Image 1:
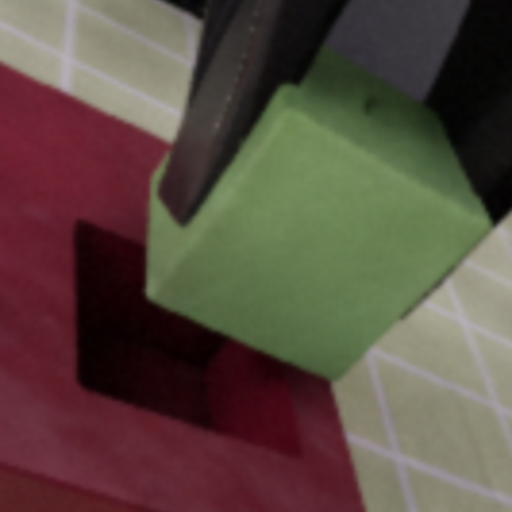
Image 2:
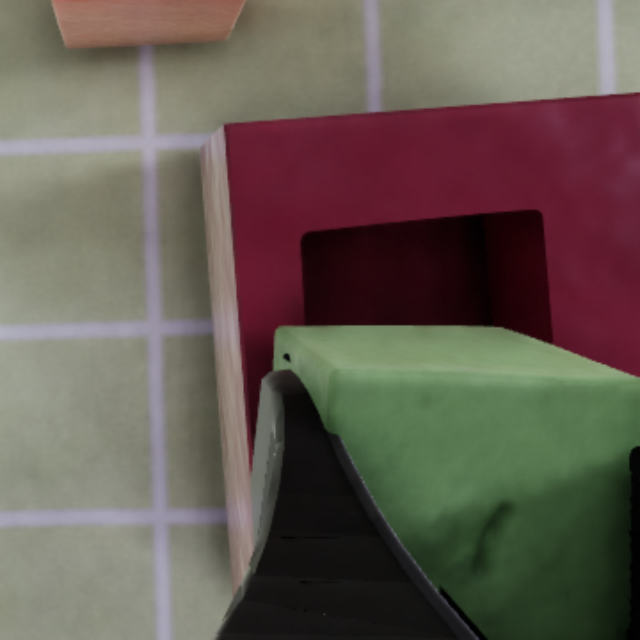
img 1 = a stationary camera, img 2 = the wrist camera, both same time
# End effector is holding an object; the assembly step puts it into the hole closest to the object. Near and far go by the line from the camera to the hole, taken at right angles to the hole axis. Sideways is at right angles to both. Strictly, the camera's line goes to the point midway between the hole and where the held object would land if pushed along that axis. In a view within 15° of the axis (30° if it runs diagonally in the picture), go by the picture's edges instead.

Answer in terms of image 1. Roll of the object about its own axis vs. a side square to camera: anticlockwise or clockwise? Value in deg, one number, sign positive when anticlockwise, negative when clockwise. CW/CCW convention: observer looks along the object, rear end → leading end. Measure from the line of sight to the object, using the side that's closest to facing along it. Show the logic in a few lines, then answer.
Across its leading end, its midline runs from (148, 230) to (327, 319)
Square to the camera, that would run from (157, 209) to (324, 344)
So it's rolled about 25° anticlockwise
Final answer: +25
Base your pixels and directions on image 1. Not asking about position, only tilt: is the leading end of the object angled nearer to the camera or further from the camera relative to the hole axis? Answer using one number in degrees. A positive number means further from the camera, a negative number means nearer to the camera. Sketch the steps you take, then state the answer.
If it were straight, the object would be seen about 61° from end-on
It's seen about 62° from end-on
Its rear end leans 62 - 61 = 1° further from the camera, so its leading end points nearer to the camera
Final answer: -1
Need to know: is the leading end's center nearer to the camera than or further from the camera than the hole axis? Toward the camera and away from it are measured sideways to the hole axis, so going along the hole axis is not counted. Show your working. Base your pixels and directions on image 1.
Image 1: leading end at (240, 276), hole at (186, 335)
Image 2: leading end at (386, 438), hole at (427, 337)
Let g be the gap along the axis, d the offset away from image 1's camera, and s the offset to the right in image 1
s ≈ 0.7 mm
In image 1 it looks 13.2 mm out along the axis: 0.84 g + 0.55 d = 13.2
In image 2 it looks 16.5 mm across the axis (down is positive): 0.99 d - 0.13 s = 16.5
Solving: g = 4.7 mm, d = 16.8 mm
Final answer: Further
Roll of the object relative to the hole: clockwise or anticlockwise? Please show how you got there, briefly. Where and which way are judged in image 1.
Across its leading end, its midline runs from (148, 230) to (327, 319)
Matched to the hole, that would run from (148, 237) to (325, 312)
So it's rolled about 6° clockwise
Final answer: Clockwise
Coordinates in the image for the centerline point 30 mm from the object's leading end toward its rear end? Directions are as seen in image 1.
(357, 134)
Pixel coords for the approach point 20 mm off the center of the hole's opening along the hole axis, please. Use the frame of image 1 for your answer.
(261, 243)
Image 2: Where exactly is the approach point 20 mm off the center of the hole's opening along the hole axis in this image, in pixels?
(484, 357)
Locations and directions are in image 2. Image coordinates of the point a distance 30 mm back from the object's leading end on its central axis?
(472, 506)
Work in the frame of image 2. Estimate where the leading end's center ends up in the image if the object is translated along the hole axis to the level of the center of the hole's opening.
(376, 430)
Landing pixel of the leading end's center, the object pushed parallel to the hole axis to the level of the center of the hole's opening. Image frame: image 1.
(224, 295)
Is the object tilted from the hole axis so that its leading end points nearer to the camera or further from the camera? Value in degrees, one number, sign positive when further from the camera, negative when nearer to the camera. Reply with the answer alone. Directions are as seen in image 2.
0
